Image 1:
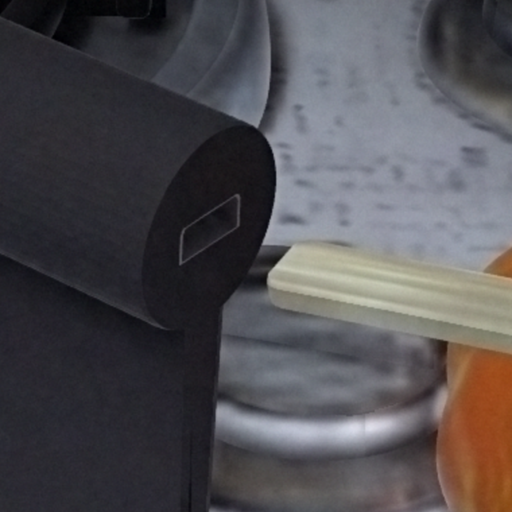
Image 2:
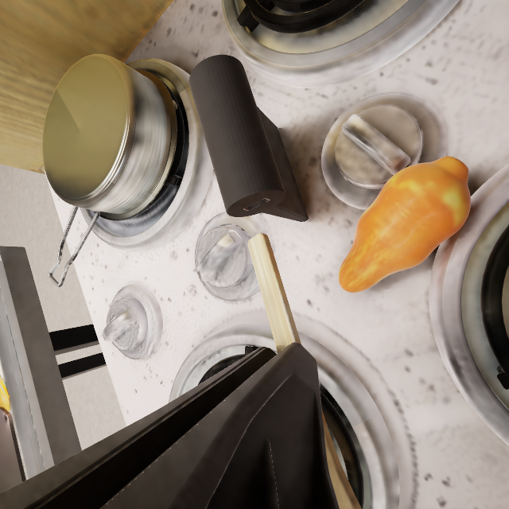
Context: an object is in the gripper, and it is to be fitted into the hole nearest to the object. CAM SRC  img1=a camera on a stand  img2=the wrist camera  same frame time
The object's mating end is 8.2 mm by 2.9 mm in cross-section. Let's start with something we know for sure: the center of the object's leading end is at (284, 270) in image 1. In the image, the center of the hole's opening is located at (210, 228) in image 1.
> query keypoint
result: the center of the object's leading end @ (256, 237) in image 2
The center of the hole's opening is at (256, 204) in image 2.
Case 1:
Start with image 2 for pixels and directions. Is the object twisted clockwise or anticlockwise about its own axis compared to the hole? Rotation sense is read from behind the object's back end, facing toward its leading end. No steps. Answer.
Anticlockwise

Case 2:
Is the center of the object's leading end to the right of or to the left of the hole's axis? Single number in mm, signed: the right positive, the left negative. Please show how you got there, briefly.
Leading end at (256, 237), hole at (256, 204)
Gap along the axis ≈ 11.9 mm
Pushed straight in, it lands at (247, 207)
Its miss has a component of 9.7 px to the left
Scale that way ≈ 2.7 px/mm
Offset = 9.7 / 2.7 = 3.6 mm
Answer: -3.6

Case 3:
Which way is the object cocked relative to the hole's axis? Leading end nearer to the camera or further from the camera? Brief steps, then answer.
If it were straight, the object would be seen about 77° from end-on
It's seen about 65° from end-on
Its back end leans 77 - 65 = 12° nearer to the camera, so its leading end points further from the camera
Answer: Further
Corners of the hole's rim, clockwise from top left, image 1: (182, 230), (238, 194), (236, 226), (181, 263)
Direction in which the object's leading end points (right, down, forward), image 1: [-0.82, -0.18, 0.54]
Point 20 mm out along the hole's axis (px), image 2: (272, 255)
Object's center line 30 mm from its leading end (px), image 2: (280, 317)
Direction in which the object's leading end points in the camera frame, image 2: [-0.25, -0.89, 0.38]
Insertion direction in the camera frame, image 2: [-0.28, -0.94, 0.18]
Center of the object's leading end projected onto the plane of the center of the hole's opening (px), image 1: (191, 228)
